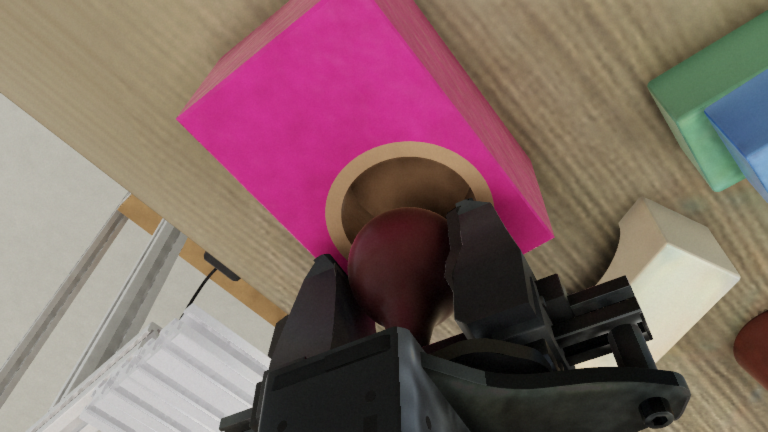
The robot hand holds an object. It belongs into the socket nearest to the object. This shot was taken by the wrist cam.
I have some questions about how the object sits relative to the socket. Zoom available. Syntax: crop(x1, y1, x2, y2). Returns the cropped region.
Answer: crop(340, 50, 600, 310)
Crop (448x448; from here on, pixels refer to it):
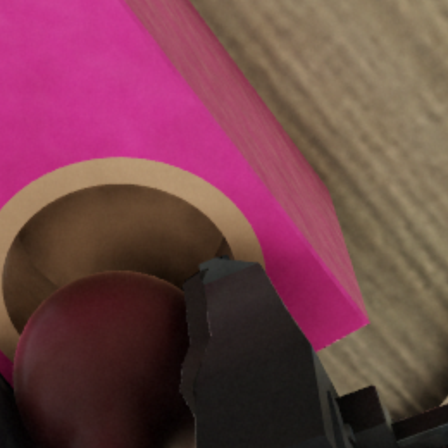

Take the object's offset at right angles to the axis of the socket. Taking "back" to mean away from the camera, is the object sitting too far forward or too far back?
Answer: too far back
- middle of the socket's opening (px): (119, 288)
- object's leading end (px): (118, 343)
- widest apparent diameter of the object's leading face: 181 px
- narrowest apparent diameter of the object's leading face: 149 px
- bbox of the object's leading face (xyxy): [28, 266, 209, 415]
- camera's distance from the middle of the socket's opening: 18.2 cm
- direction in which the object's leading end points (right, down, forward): [0.03, -0.53, 0.85]
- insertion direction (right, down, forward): [0.04, -0.54, 0.84]
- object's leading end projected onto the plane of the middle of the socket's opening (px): (119, 333)
